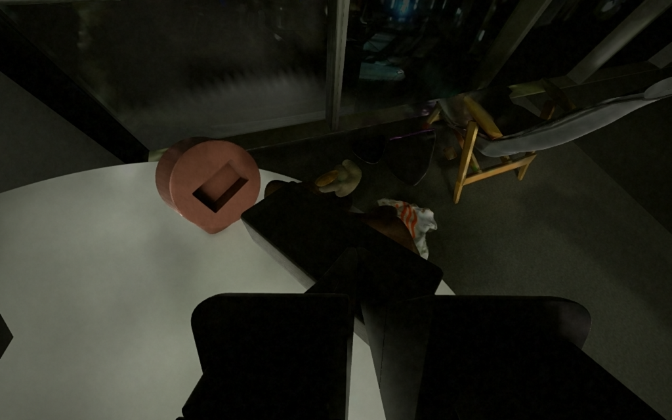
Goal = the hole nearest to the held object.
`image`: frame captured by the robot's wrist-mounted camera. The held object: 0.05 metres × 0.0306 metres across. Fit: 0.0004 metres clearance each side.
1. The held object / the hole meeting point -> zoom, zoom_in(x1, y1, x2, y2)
zoom_in(90, 70, 400, 380)
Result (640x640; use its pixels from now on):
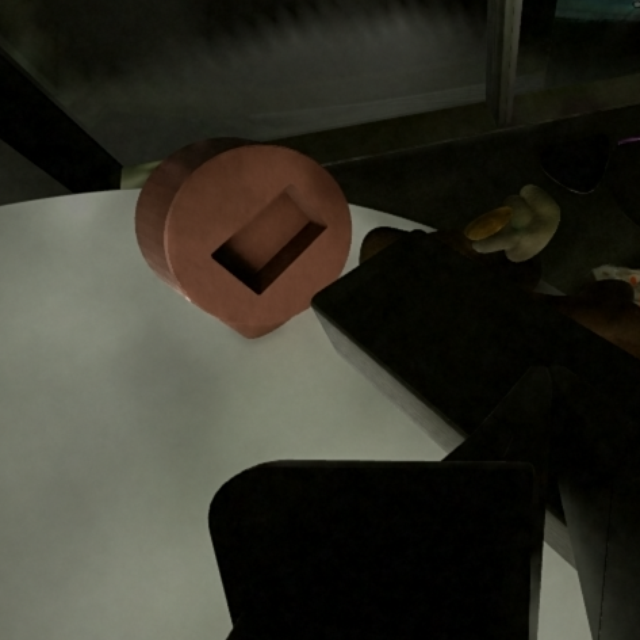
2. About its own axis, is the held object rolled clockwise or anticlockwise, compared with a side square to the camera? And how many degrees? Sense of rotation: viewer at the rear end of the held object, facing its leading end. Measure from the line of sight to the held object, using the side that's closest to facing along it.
23° clockwise
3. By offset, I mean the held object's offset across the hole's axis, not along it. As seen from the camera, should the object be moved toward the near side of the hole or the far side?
far
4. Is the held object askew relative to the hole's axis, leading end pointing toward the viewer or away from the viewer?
Toward
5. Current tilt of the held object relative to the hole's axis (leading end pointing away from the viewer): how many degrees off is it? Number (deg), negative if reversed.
-5
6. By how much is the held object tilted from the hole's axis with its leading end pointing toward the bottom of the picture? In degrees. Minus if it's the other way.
-10
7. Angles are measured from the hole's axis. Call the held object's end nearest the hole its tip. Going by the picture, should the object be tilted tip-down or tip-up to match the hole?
tip-down
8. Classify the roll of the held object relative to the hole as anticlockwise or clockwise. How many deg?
12° clockwise
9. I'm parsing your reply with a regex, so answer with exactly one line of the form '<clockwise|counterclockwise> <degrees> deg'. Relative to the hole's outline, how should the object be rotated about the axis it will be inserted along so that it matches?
counterclockwise 12 deg
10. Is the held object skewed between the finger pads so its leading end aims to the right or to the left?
Left
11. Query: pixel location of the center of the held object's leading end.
(375, 287)
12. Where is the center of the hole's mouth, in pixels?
(275, 239)
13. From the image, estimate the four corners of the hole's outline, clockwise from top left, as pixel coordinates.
(209, 255), (291, 182), (328, 226), (259, 296)
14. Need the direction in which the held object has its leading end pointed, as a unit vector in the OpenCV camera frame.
[-0.77, -0.47, 0.44]
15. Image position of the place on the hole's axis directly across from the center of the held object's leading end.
(387, 287)
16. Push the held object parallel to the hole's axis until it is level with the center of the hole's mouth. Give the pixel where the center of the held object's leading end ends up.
(262, 238)
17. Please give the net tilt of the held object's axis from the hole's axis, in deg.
11
